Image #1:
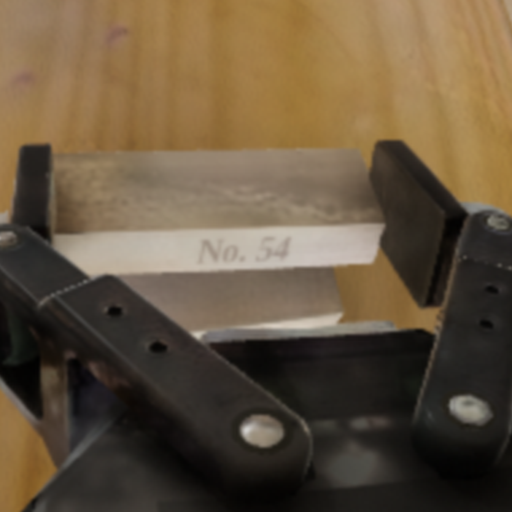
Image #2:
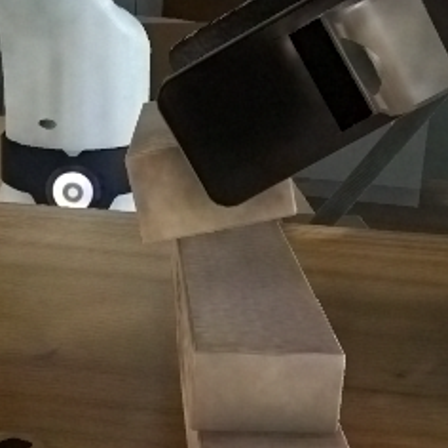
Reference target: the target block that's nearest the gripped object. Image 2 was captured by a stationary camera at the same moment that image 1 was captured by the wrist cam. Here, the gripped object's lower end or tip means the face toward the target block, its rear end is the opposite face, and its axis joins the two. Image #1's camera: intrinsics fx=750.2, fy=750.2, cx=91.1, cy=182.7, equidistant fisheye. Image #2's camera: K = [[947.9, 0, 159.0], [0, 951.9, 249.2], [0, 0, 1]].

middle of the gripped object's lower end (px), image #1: (209, 230)
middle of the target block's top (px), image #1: (192, 286)
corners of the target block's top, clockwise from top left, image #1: (37, 256), (324, 225), (346, 314), (43, 350)
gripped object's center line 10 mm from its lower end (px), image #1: (215, 201)
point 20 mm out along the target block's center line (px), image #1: (199, 252)
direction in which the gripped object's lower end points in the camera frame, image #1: [-0.02, 0.70, 0.71]
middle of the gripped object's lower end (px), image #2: (212, 184)
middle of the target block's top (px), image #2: (243, 272)
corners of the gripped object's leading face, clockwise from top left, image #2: (155, 163), (258, 142), (298, 215), (143, 246)
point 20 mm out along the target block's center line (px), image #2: (251, 174)
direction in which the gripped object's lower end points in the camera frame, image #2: [0.21, 0.95, 0.25]
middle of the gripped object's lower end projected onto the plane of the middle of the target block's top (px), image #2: (207, 265)
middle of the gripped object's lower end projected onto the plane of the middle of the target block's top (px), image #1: (202, 259)

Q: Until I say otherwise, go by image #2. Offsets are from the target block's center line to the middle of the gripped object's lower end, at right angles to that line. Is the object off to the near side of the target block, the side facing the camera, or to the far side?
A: far

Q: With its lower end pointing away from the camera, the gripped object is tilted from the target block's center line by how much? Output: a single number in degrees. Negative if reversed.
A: -2.5

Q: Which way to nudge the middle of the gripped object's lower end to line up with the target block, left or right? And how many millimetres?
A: right, 7.4 mm

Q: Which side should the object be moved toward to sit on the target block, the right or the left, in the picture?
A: right

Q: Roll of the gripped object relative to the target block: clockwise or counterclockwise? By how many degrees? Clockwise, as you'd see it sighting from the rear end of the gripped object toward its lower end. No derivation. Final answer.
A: clockwise, 2.5 deg

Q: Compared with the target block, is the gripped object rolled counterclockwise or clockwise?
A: clockwise

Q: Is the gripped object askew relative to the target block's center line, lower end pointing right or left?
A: right

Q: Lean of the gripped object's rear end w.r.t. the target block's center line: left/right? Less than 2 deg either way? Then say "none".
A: left
